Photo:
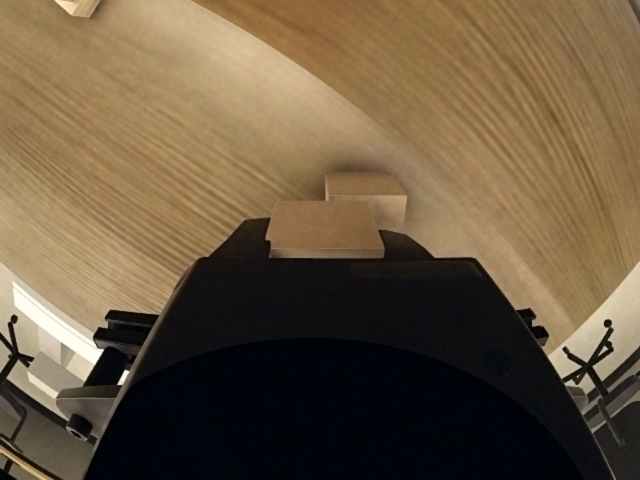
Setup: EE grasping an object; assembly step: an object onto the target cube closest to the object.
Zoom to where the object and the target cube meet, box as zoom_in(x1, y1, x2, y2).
zoom_in(190, 40, 470, 320)
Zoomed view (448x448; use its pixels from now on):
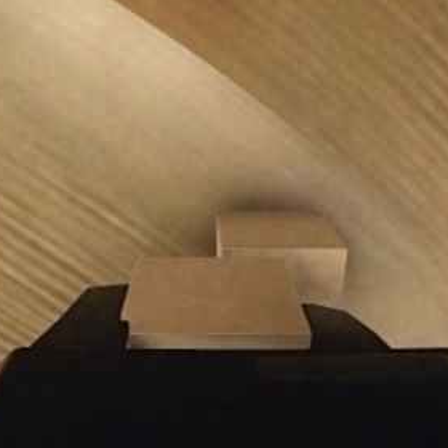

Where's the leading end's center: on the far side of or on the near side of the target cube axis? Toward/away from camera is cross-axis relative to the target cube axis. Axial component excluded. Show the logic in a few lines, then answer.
Leading end at (210, 320), target cube at (282, 305)
Gap along the axis ≈ 11.5 mm
Pushed straight on, it lands at (209, 294)
Its miss has a component of 24.7 px to the near side
Scale that way ≈ 3.85 px/mm
Offset = 24.7 / 3.85 = 6.4 mm
Answer: near side

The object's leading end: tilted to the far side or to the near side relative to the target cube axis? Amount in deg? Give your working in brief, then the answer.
If it were straight, the object would be seen about 30° from end-on
It's seen about 30° from end-on
Its rear end leans 30 - 30 = 0°
Answer: 0 deg

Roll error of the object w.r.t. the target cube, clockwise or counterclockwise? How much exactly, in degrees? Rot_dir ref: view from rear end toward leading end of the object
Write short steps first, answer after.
Across its leading end, its midline runs from (141, 320) to (278, 319)
Matched to the target cube, that would run from (141, 321) to (278, 318)
So it's rolled about 1° clockwise
Answer: clockwise, 1 deg
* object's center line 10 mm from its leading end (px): (211, 346)
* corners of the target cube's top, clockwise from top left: (220, 248), (348, 248), (334, 355), (220, 358)
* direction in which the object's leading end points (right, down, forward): [-0.01, -0.50, 0.86]
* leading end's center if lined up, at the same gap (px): (290, 331)
